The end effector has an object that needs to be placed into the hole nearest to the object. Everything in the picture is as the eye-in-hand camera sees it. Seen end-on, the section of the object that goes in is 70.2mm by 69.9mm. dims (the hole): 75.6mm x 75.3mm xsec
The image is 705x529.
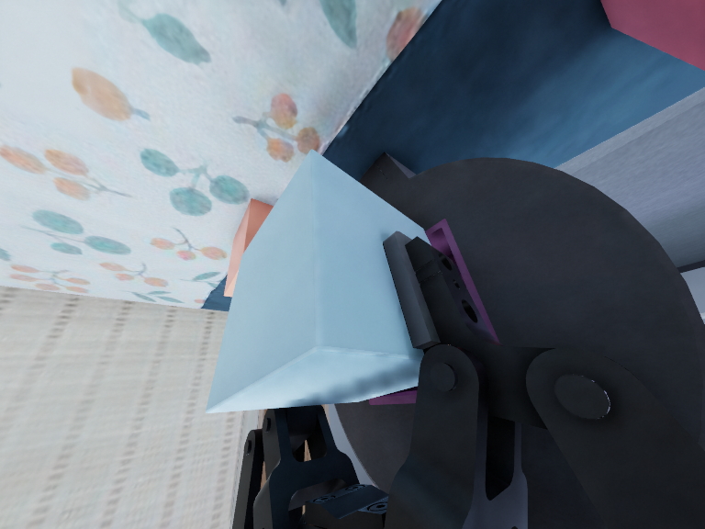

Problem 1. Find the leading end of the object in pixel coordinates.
(391, 313)
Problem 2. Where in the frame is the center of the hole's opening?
(405, 316)
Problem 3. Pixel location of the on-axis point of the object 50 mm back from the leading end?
(310, 290)
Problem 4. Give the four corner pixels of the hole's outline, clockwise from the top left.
(356, 282), (442, 226), (507, 387), (372, 397)
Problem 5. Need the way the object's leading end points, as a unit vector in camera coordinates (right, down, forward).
[0.76, 0.31, 0.57]
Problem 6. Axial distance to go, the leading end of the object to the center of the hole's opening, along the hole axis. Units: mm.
11.7 mm
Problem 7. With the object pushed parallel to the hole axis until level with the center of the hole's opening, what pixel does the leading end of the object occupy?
(406, 315)
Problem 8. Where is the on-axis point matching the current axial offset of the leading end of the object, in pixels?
(391, 314)
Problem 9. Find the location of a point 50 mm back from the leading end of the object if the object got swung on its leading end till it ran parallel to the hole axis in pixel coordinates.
(305, 303)
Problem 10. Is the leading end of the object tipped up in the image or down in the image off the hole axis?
down
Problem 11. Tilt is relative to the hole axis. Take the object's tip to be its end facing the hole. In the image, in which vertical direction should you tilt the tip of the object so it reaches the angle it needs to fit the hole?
Up
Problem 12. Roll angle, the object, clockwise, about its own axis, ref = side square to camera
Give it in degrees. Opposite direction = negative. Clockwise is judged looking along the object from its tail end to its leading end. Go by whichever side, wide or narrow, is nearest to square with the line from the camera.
-36
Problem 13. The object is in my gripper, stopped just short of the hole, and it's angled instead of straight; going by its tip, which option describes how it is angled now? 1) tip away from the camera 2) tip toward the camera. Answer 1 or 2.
1
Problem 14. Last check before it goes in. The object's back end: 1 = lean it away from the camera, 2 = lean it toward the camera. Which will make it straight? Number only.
1
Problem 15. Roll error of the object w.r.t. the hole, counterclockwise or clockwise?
counterclockwise
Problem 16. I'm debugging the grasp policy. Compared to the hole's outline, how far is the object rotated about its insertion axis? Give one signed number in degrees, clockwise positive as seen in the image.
-7°
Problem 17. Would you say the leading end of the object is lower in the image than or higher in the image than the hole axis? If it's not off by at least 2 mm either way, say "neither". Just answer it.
neither
